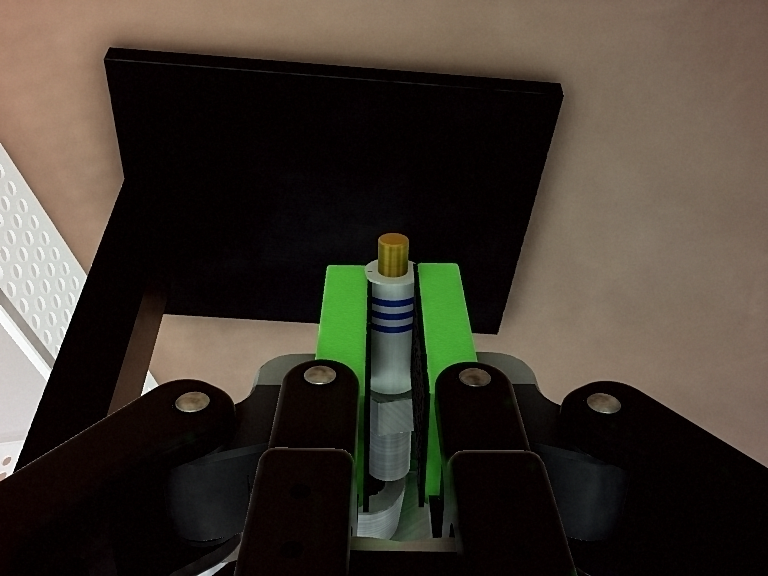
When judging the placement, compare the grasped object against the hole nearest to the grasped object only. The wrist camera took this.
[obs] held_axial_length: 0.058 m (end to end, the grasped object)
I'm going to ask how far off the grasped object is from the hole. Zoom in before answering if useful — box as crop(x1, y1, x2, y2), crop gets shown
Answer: crop(260, 310, 490, 540)
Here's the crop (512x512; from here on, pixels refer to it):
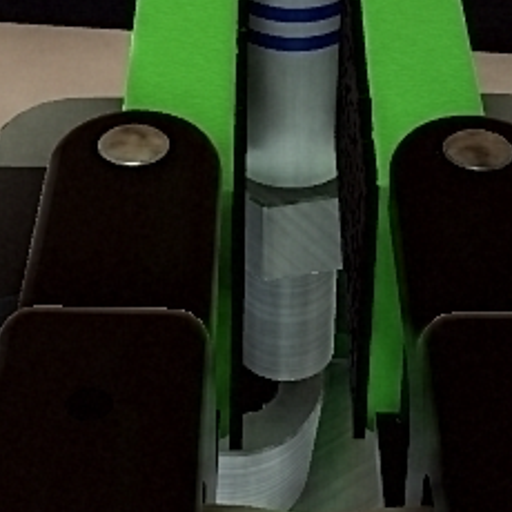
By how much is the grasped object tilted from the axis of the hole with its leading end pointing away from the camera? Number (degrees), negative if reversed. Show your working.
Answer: Leading end at (285, 350)
30 mm back along its center line: (290, 107)
If it were straight, that would be at (314, 164)
The difference has a component of 60.4 px farther from the camera
At about 8.11 px/mm, that's 60.4 / 8.11 = 7.4 mm
Its tail end leans asin(7.4 / 30) = 14° that way, so its leading end points closer to the camera
=> -14
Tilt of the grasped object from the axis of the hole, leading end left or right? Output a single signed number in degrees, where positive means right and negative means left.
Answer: +5
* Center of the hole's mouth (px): (231, 369)
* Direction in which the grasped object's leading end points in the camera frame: [-0.02, 0.88, 0.48]
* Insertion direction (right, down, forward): [-0.09, 0.72, 0.69]
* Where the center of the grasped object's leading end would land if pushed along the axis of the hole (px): (281, 374)
